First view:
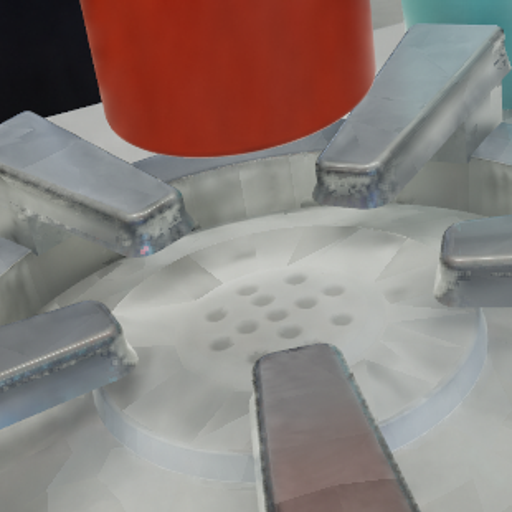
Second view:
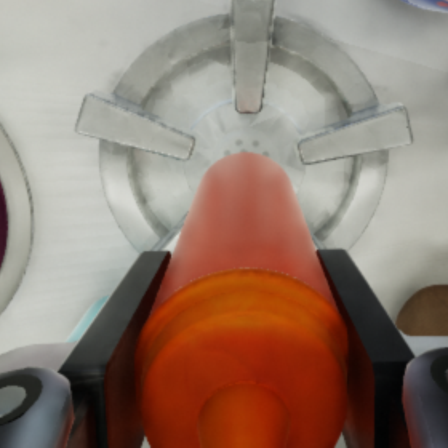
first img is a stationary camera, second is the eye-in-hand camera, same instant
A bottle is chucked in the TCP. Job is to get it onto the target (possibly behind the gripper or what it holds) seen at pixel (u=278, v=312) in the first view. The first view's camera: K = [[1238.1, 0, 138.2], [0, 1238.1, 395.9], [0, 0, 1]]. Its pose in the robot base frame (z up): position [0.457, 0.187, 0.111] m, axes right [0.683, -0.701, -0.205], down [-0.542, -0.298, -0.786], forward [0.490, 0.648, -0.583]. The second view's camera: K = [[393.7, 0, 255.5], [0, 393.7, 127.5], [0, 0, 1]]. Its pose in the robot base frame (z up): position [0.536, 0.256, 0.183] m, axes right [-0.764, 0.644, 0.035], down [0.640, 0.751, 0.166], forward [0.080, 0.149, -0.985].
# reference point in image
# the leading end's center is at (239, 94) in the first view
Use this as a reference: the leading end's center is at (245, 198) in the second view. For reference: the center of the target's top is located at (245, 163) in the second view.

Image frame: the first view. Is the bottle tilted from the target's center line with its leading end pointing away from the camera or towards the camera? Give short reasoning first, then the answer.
If it were straight, the bottle would be seen about 67° from end-on
It's seen about 65° from end-on
Its rear end leans 67 - 65 = 2° towards the camera, so its leading end points away from the camera
So: Away

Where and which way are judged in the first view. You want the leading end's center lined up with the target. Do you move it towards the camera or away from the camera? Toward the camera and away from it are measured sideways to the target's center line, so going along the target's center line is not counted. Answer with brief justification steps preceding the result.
The first view: leading end at (239, 94), target at (278, 312)
The second view: leading end at (245, 198), target at (245, 163)
Let g be the gap along the axis, d the offset away from the first view's camera, and s the offset to the right in the first view
s ≈ -0.2 mm
In the first view it looks 29.0 mm out along the axis: 0.84 g + 0.55 d = 29.0
In the second view it looks 12.9 mm out along the axis: 0.25 g + 0.96 d - 0.12 s = 12.9
Solving: g = 31.0 mm, d = 5.3 mm
So: Towards
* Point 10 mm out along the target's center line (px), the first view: (267, 252)
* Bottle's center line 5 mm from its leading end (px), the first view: (233, 59)
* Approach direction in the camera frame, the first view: [0.21, 0.79, 0.58]
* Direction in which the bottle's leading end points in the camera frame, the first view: [0.19, 0.77, 0.61]
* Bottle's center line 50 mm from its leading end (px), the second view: (245, 263)
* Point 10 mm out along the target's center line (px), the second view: (245, 169)
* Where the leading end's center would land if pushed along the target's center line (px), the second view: (244, 174)
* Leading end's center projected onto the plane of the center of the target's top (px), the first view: (273, 294)
